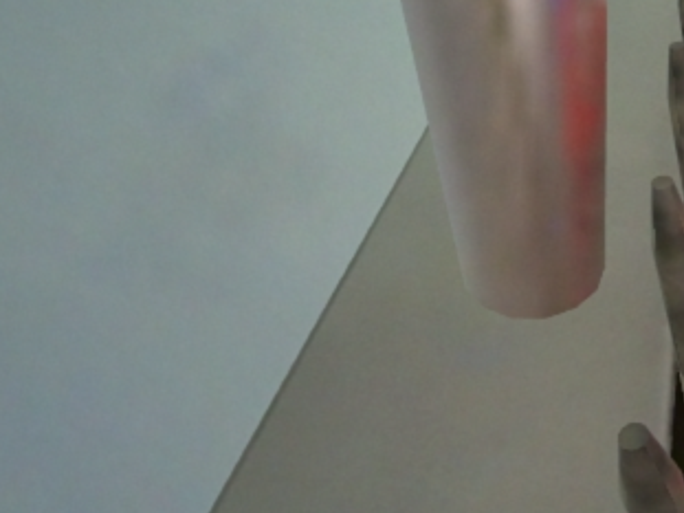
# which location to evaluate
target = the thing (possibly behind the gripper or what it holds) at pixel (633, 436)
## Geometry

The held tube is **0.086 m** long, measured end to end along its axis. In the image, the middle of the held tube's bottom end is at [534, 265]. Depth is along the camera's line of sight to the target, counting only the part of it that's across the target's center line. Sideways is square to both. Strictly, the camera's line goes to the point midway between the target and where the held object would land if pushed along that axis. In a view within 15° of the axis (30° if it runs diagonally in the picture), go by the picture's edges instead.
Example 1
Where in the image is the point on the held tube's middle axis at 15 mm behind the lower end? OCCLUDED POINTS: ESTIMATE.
[519, 118]

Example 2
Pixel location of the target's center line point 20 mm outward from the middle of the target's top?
[595, 330]

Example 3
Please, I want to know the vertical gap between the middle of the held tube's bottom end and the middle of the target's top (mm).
31.3

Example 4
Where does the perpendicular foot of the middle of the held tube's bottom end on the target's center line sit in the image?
[565, 248]

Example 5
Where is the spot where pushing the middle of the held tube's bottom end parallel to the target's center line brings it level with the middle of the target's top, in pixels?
[611, 451]

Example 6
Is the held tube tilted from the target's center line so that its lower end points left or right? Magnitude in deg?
11 deg left

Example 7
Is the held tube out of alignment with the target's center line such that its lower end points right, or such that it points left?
Left

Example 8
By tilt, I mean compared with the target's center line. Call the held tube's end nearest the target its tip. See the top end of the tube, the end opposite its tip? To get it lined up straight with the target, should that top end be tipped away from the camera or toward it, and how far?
Away from the camera, 7 degrees.

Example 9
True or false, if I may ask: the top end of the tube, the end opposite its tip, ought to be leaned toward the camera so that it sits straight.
False
